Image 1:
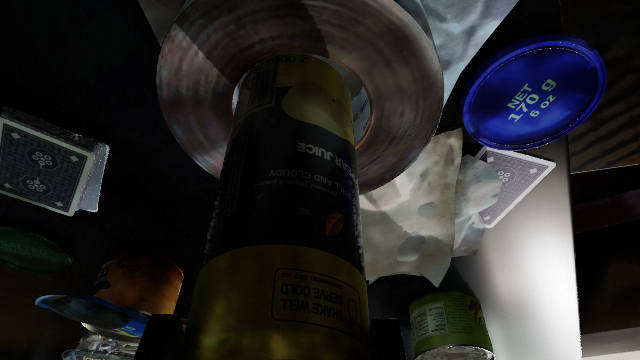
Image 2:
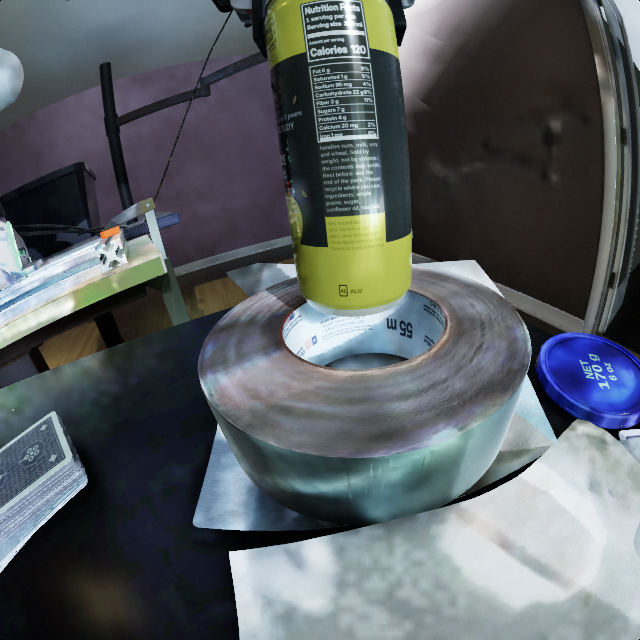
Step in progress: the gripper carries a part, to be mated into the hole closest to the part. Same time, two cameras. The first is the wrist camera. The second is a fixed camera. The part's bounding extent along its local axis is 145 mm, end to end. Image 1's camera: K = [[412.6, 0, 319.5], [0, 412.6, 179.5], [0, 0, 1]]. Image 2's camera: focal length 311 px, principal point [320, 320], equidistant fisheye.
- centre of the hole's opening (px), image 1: [301, 114]
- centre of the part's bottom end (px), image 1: [296, 94]
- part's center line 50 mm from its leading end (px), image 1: [291, 164]
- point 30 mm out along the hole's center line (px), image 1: [297, 152]
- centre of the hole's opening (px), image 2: [362, 318]
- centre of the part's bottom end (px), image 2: [355, 294]
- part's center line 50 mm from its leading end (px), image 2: [348, 194]
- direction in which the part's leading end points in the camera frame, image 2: [0.11, 0.87, 0.48]
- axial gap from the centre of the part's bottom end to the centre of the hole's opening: 5 mm
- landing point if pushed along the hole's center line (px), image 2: [356, 303]
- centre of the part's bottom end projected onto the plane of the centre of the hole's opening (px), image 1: [296, 89]

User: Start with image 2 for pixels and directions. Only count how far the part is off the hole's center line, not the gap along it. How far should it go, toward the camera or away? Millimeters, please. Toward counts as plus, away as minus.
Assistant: +17 mm

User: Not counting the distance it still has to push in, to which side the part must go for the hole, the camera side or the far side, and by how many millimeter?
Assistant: To the camera side, 17 mm.

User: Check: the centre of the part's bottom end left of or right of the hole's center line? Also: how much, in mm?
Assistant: left, 3 mm

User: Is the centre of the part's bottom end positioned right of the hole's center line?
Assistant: no

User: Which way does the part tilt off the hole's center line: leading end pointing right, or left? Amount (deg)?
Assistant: left, 2 degrees

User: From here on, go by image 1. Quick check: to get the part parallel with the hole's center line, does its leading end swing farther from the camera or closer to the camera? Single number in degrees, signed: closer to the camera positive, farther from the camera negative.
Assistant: 0
